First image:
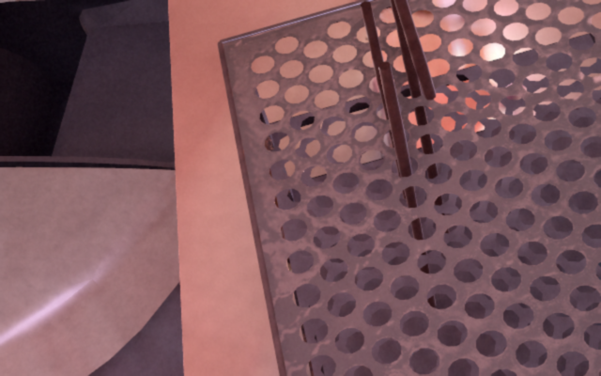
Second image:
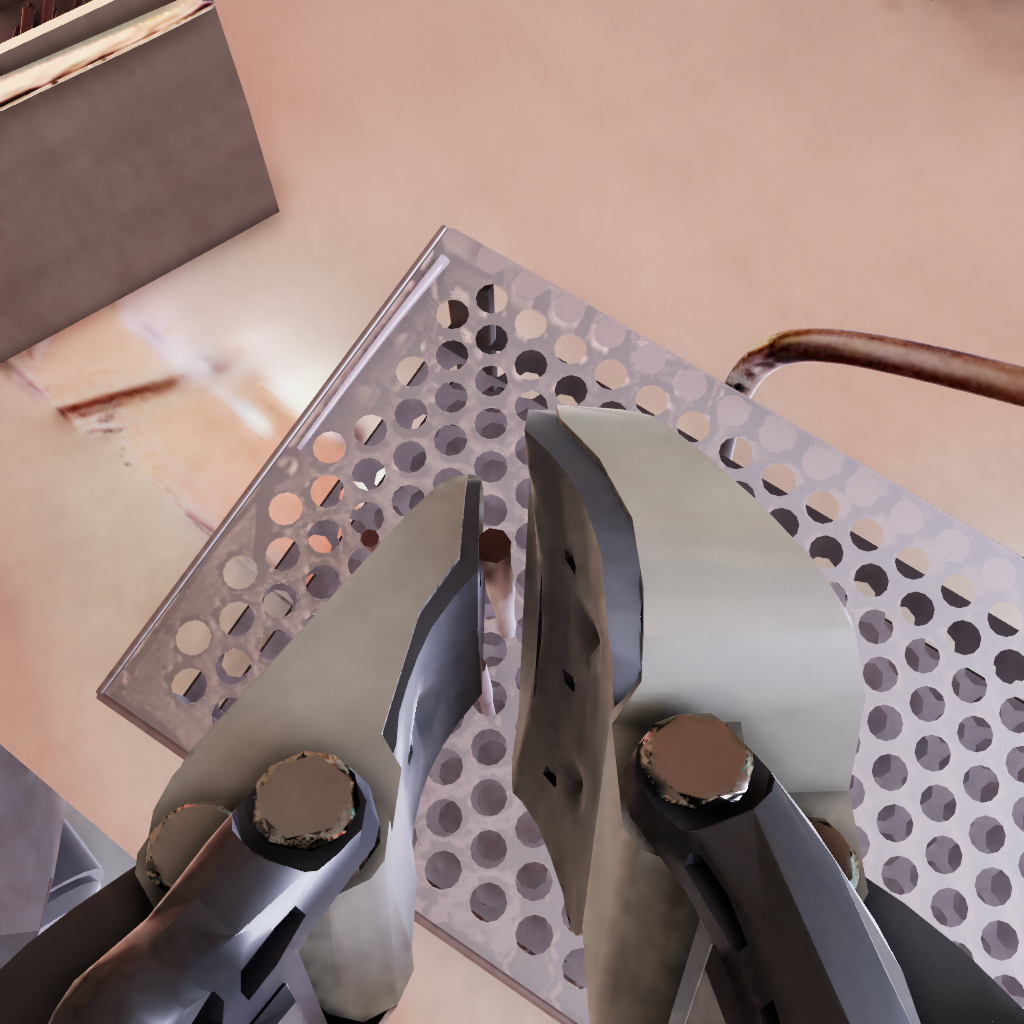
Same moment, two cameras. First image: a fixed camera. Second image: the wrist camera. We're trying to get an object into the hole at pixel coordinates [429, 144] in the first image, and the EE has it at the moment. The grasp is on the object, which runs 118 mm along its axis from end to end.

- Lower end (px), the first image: (430, 95)
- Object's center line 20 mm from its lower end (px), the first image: (416, 49)
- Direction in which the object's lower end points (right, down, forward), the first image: [0.28, 0.55, 0.79]
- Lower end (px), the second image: (507, 631)
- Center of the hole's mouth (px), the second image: (489, 649)
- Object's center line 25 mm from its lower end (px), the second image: (506, 621)
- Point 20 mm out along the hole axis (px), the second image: (487, 635)
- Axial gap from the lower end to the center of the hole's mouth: 24.3 mm
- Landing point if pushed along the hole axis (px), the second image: (508, 648)
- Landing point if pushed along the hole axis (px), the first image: (440, 150)
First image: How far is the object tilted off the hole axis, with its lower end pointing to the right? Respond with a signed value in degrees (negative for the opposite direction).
4.1
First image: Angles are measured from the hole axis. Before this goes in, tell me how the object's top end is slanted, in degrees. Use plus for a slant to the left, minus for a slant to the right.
+4.1°
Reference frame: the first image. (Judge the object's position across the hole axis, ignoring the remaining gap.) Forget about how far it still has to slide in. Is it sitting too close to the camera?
Yes
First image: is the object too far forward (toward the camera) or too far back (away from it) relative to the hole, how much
too far forward, 3.2 mm
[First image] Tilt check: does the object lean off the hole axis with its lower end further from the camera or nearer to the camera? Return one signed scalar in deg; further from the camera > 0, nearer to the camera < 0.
3.1
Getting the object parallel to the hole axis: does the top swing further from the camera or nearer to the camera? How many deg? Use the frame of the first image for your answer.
Further, 3.1°
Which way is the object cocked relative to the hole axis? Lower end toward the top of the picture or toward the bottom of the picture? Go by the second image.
Up
